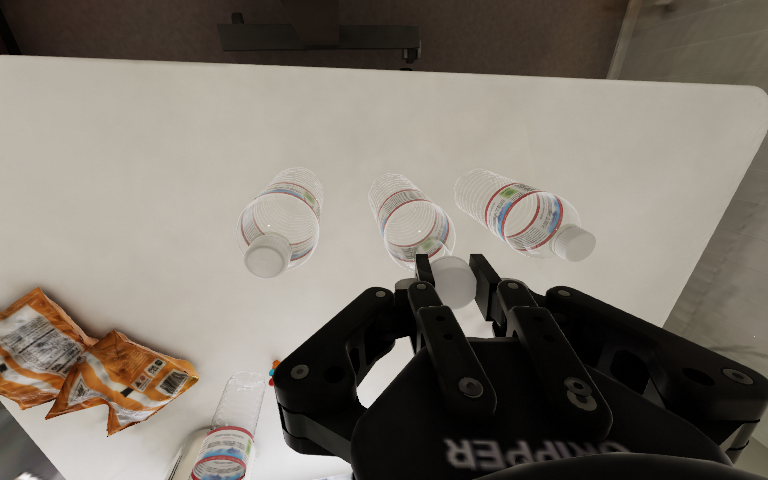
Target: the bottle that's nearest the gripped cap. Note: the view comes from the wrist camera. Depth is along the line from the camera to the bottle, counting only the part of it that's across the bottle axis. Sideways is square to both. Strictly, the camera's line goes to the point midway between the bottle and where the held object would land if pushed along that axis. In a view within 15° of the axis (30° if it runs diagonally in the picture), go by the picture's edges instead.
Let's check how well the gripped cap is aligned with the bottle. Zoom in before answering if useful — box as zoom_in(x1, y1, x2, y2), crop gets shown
zoom_in(350, 170, 480, 300)
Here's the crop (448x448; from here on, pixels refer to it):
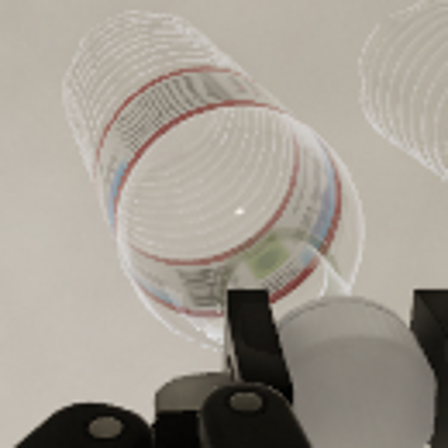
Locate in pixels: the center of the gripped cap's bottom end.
(337, 369)
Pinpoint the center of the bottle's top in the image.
(279, 288)
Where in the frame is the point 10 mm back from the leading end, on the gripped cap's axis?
(348, 397)
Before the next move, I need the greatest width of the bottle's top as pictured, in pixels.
129
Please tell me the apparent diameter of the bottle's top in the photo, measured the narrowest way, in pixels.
107
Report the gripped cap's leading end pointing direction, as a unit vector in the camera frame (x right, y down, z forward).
[0.04, -0.33, 0.94]
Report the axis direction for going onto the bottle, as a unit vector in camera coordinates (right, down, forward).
[-0.16, -0.41, 0.90]
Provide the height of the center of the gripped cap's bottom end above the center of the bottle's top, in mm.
54
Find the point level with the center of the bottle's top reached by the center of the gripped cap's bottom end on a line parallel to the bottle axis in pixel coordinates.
(247, 242)
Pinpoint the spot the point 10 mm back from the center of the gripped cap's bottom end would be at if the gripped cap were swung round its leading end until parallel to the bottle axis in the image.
(359, 401)
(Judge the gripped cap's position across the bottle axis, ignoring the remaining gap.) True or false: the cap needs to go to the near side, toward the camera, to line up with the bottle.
False
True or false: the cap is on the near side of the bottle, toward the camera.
True
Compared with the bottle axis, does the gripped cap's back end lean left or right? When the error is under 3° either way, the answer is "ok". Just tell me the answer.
Left
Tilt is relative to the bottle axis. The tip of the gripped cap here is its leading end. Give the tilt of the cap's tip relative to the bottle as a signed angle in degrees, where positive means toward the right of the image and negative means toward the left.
+7°
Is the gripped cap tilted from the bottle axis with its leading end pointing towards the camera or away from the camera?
Away
